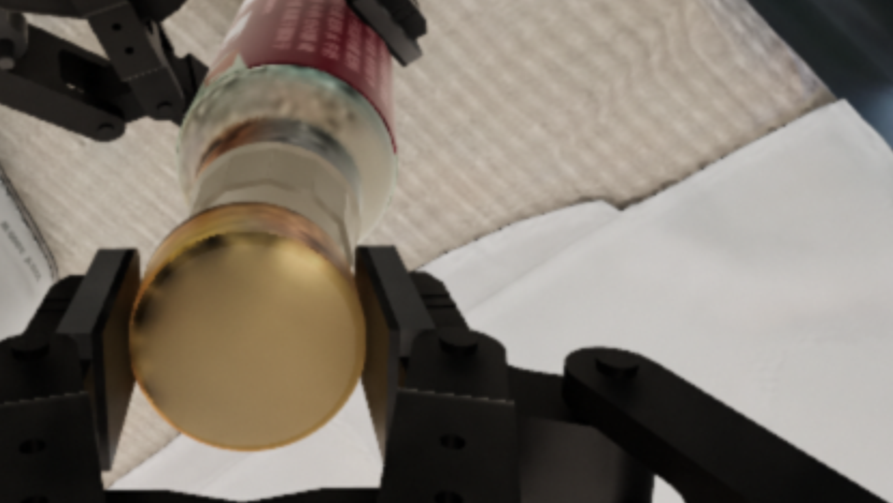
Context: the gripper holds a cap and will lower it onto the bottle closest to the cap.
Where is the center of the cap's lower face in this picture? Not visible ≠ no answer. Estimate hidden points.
x=248, y=304
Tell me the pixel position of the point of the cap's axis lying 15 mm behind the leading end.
x=247, y=338
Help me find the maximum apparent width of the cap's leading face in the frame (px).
217 px
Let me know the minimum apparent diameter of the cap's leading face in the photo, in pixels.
202 px
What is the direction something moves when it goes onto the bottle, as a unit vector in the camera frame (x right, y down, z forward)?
[0.12, -0.45, 0.89]
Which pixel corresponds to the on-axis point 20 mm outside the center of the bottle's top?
x=254, y=314
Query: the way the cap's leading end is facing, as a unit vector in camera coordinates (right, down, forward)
[0.00, -0.22, 0.98]
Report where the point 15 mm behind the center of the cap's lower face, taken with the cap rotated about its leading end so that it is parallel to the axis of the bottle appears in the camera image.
x=237, y=356
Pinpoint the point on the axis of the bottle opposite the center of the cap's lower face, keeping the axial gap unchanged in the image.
x=257, y=296
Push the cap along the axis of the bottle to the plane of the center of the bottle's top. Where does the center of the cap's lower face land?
x=257, y=262
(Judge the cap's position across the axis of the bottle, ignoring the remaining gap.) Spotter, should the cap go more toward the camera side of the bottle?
Yes
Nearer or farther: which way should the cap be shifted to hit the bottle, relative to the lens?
Nearer
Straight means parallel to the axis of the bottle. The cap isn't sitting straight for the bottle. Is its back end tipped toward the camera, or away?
Toward
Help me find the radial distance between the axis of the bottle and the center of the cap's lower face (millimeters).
3 mm
